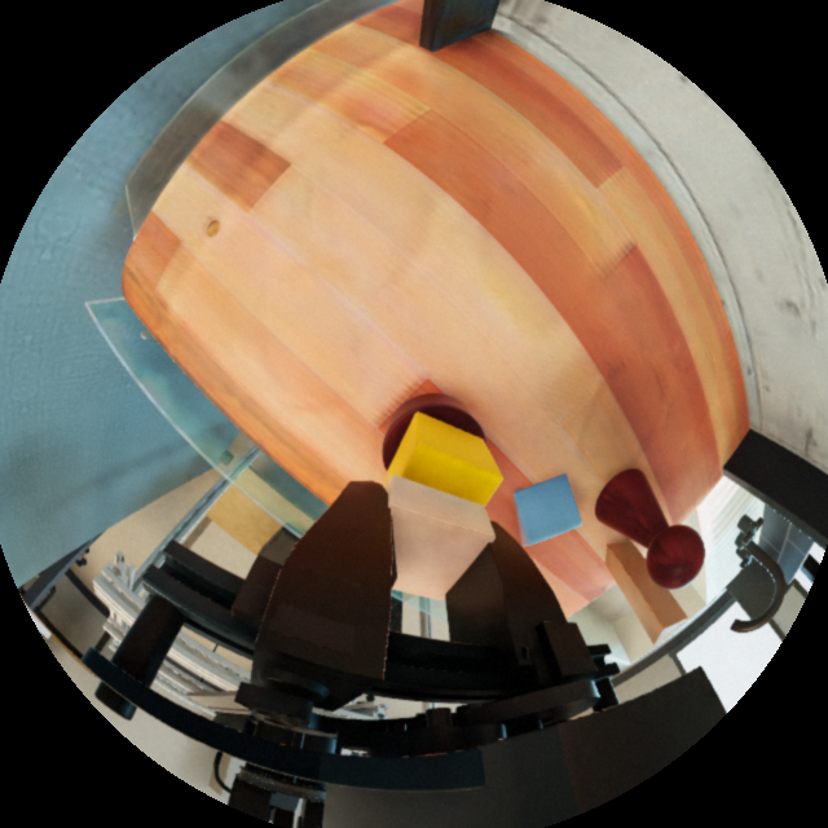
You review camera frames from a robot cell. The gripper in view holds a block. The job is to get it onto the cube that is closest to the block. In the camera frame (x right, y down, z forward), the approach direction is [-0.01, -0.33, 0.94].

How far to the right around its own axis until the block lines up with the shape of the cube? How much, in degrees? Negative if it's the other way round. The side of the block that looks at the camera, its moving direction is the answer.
1
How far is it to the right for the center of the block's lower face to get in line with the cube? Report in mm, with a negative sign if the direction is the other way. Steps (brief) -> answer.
Leading end at (419, 527), cube at (441, 500)
Gap along the axis ≈ 5.1 mm
Pushed straight on, it lands at (419, 516)
Its miss has a component of 23.8 px to the left
Scale that way ≈ 3.33 px/mm
Offset = 23.8 / 3.33 = 7.1 mm
So: 7.1
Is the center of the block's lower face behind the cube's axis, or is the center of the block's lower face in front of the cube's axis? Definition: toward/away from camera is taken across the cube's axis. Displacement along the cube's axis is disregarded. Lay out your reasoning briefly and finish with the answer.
Leading end at (419, 527), cube at (441, 500)
Gap along the axis ≈ 5.1 mm
Pushed straight on, it lands at (419, 516)
Its miss has a component of 14.2 px away from the viewer
Scale that way ≈ 2.6 px/mm
Offset = 14.2 / 2.6 = 5.5 mm
So: behind
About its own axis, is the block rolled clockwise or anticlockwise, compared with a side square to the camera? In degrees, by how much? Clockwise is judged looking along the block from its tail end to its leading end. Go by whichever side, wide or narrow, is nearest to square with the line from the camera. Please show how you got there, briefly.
Across its leading end, its midline runs from (373, 511) to (461, 539)
Square to the camera, that would run from (371, 529) to (467, 523)
So it's rolled about 27° clockwise
So: 27° clockwise
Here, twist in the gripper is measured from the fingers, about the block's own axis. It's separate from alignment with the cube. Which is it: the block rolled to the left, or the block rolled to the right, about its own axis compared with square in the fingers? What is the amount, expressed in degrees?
1° left
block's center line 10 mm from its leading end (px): (420, 550)
